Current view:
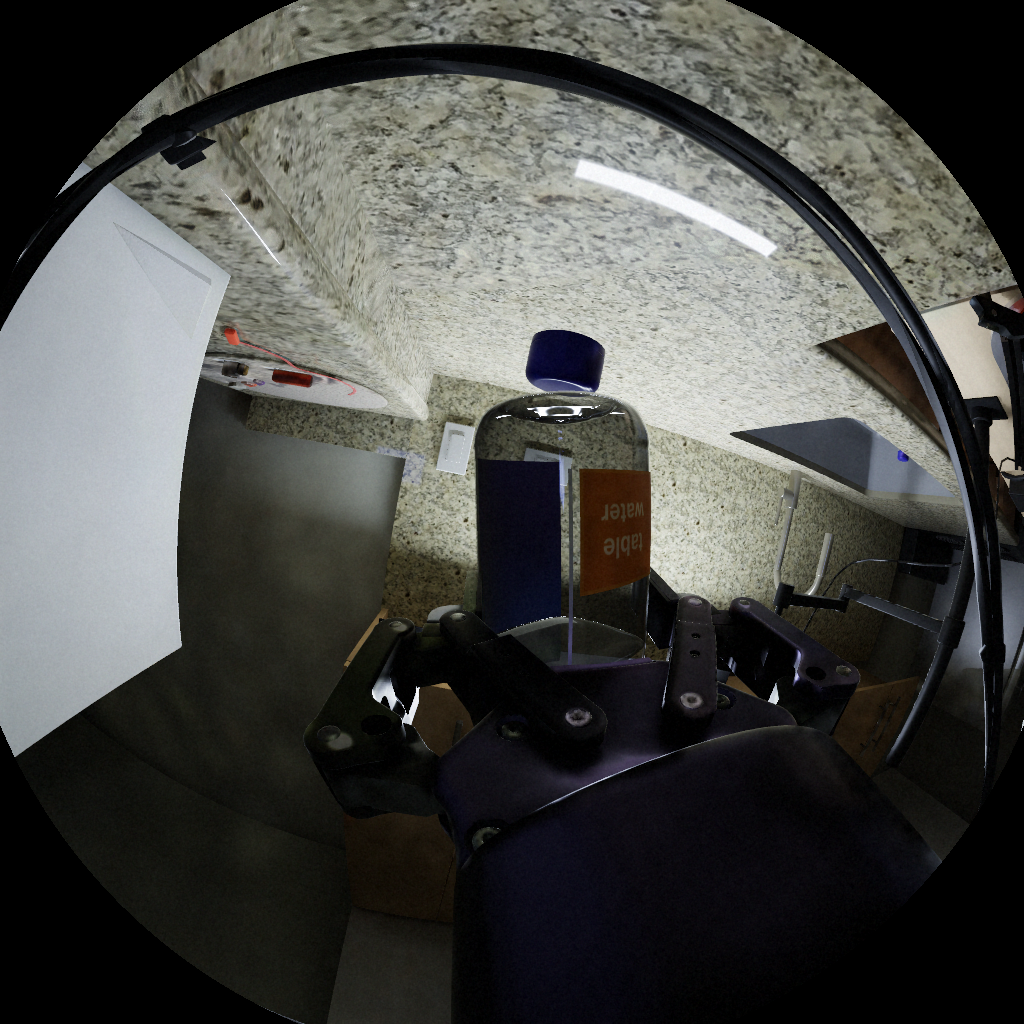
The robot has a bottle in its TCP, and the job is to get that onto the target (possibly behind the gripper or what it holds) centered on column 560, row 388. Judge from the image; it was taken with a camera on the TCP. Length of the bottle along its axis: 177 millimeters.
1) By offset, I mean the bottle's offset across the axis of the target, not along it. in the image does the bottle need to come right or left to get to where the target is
left
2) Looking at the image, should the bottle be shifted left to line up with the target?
Yes
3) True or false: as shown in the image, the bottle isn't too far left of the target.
True
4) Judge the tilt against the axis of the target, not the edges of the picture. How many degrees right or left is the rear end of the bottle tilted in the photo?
13° right.
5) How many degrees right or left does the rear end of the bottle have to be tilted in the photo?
13° left.
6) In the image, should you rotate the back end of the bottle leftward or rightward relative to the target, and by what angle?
Leftward, 13°
